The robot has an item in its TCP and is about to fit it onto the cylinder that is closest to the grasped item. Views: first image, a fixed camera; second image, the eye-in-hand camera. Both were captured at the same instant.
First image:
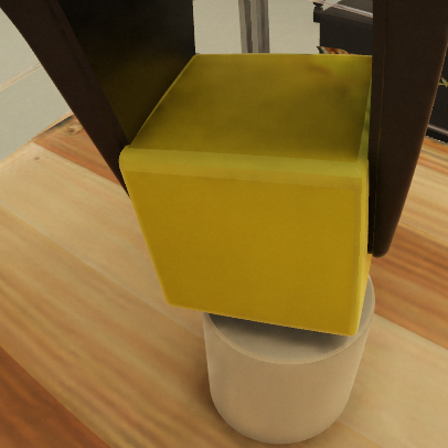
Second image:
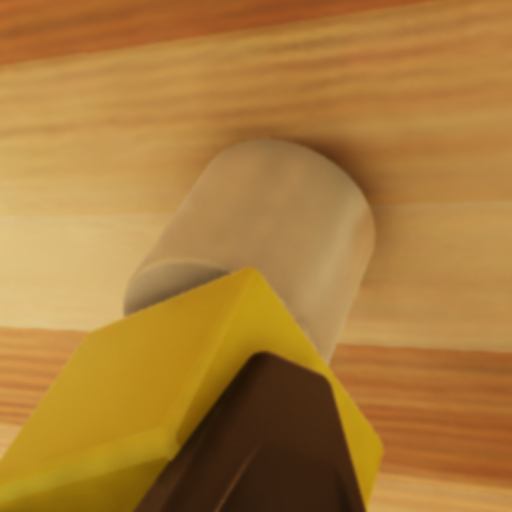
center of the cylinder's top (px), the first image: (288, 287)
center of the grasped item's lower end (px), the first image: (281, 253)
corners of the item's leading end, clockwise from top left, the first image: (225, 187), (380, 202), (355, 342), (166, 309)
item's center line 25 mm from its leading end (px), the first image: (265, 122)
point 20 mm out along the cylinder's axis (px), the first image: (294, 190)
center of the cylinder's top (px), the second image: (215, 345)
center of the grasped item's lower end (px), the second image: (231, 383)
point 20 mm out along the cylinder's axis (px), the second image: (151, 465)
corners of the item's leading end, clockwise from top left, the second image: (89, 327), (254, 258), (389, 445), (211, 488)
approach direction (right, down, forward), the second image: [0.43, -0.49, 0.76]
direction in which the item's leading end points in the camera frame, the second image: [0.39, -0.41, 0.82]
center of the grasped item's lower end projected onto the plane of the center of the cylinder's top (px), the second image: (242, 360)
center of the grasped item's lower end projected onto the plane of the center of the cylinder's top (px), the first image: (280, 270)

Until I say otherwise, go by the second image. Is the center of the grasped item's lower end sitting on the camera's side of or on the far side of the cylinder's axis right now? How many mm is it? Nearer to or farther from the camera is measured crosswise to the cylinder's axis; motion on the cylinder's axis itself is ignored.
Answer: 0.0 mm

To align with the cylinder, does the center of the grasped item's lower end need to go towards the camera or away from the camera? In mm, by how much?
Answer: 0.0 mm

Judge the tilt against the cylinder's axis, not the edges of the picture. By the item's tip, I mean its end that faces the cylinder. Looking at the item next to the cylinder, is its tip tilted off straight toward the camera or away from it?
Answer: Its tip is tilted off away from the camera.

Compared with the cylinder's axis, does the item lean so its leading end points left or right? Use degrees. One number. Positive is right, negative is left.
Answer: -1

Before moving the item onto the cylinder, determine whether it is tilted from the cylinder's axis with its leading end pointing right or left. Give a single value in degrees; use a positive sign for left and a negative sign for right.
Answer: 1

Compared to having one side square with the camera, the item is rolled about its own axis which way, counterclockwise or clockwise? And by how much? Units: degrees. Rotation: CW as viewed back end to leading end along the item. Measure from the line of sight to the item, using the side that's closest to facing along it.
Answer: clockwise, 35°
